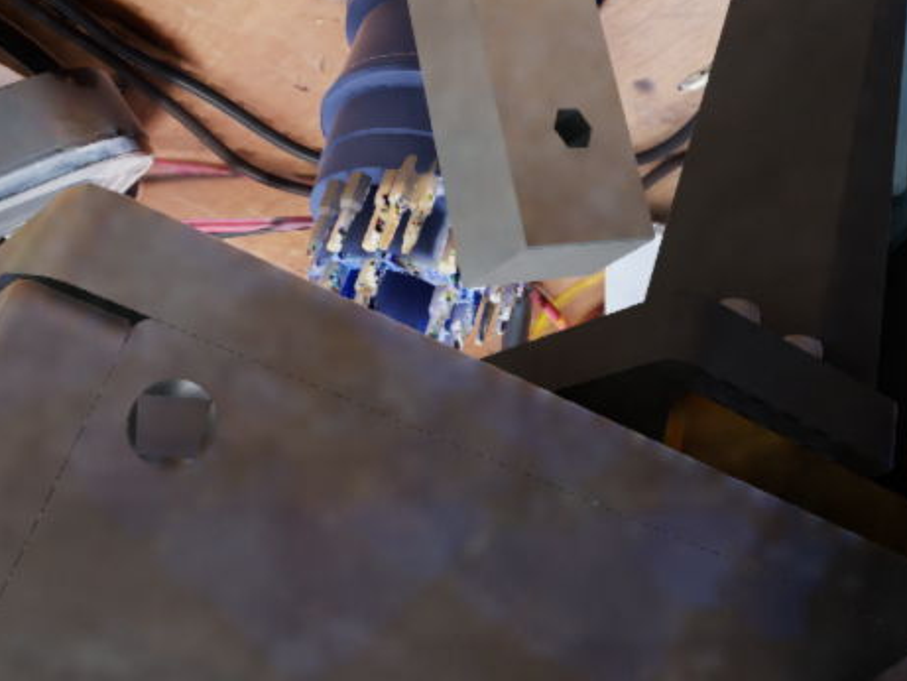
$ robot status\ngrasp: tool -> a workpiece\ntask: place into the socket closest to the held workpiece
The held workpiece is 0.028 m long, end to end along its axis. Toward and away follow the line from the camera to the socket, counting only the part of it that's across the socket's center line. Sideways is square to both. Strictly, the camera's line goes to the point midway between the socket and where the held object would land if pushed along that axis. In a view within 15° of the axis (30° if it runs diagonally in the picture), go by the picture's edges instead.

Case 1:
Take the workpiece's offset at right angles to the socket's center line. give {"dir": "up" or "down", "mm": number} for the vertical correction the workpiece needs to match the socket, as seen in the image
{"dir": "up", "mm": 4.7}

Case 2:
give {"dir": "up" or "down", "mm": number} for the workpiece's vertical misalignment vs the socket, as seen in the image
{"dir": "down", "mm": 4.7}

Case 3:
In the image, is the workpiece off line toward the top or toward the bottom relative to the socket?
Toward the bottom

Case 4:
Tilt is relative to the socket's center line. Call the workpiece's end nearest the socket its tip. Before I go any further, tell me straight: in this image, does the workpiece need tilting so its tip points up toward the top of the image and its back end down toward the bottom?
No

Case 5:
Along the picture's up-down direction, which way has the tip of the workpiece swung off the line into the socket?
Upward

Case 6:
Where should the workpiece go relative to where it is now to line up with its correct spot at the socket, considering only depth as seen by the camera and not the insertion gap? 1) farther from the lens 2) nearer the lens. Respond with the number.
2

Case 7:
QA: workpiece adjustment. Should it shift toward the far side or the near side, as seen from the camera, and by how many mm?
Near side, 3.5 mm
